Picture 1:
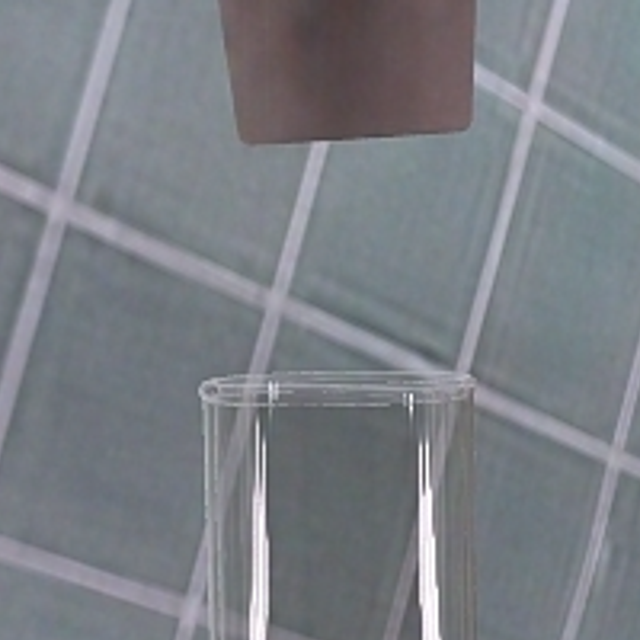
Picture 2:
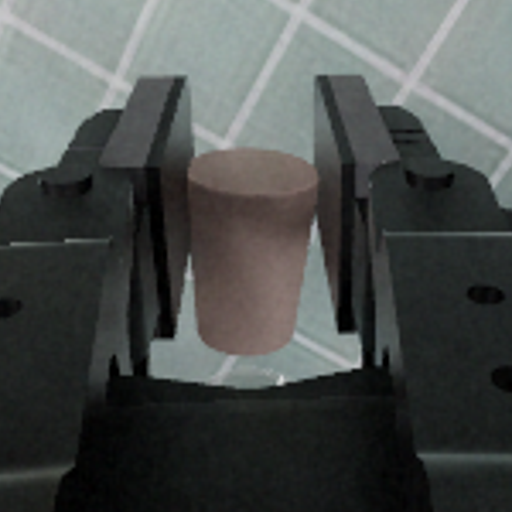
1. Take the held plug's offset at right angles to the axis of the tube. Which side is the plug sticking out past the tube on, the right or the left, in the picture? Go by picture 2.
left

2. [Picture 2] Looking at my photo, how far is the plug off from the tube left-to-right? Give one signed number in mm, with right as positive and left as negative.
-3 mm

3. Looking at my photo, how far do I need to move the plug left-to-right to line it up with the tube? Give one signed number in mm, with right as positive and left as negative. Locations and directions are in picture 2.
+3 mm

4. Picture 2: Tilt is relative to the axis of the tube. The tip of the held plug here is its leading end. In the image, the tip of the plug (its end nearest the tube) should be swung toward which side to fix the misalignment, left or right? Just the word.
left

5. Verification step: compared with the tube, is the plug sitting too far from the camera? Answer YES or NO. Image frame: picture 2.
NO

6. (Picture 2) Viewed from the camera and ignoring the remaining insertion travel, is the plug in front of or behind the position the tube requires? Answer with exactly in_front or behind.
in_front

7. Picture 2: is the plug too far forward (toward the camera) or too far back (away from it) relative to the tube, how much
too far forward, 5 mm
